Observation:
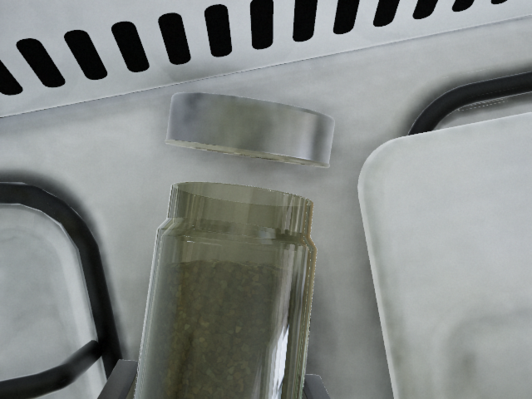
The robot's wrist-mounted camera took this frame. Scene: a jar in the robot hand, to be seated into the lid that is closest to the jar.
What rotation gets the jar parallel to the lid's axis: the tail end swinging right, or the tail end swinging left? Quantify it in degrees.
Left, 1°

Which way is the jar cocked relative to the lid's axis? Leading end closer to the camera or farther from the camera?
Farther

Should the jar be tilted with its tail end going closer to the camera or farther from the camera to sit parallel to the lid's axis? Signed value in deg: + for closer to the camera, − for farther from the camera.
-11
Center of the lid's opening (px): (246, 155)
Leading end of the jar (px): (242, 194)
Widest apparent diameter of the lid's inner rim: 149 px
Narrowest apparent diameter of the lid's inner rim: 3 px
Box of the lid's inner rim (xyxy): [173, 144, 321, 165]
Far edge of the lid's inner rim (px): (246, 155)
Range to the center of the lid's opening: 15.7 cm
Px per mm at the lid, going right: 3.6
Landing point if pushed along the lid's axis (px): (248, 155)
